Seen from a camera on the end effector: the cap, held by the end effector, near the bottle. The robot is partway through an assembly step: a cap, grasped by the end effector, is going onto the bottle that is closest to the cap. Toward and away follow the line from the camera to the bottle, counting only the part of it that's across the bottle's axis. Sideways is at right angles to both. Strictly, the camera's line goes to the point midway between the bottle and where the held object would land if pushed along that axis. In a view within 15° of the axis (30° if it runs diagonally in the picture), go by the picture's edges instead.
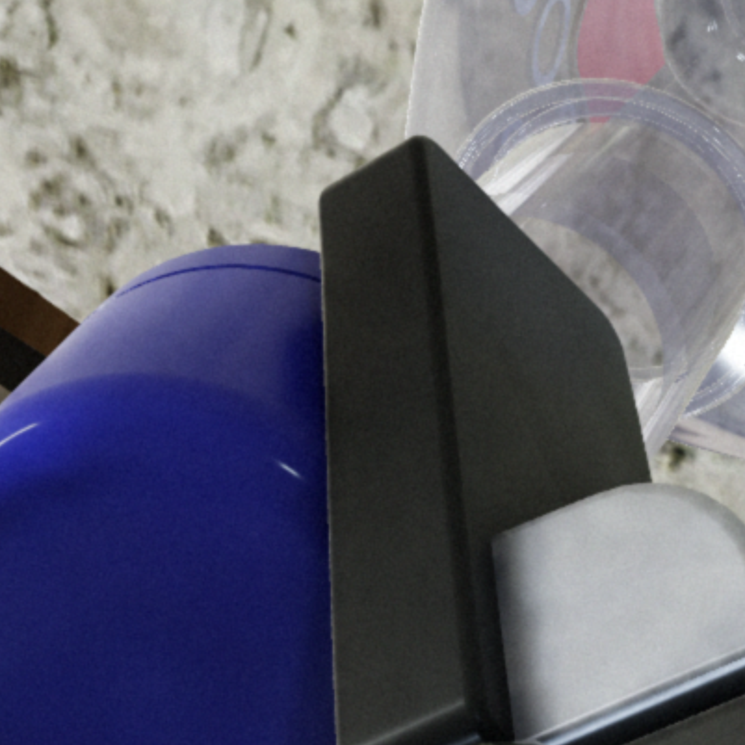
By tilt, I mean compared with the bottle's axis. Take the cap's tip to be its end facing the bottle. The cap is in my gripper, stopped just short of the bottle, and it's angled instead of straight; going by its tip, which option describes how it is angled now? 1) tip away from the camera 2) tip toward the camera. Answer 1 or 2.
1
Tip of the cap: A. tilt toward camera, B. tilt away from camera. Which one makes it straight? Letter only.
A
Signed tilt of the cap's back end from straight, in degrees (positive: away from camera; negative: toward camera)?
-8°
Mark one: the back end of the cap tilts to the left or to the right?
right
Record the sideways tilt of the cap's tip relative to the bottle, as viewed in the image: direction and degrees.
Left, 7°
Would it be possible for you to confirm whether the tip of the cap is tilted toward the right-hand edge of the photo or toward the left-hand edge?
It is tilted toward the left-hand edge.
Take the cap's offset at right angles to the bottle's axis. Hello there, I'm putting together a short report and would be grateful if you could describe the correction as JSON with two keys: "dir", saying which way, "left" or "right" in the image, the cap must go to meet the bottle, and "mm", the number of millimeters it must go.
{"dir": "right", "mm": 6.0}
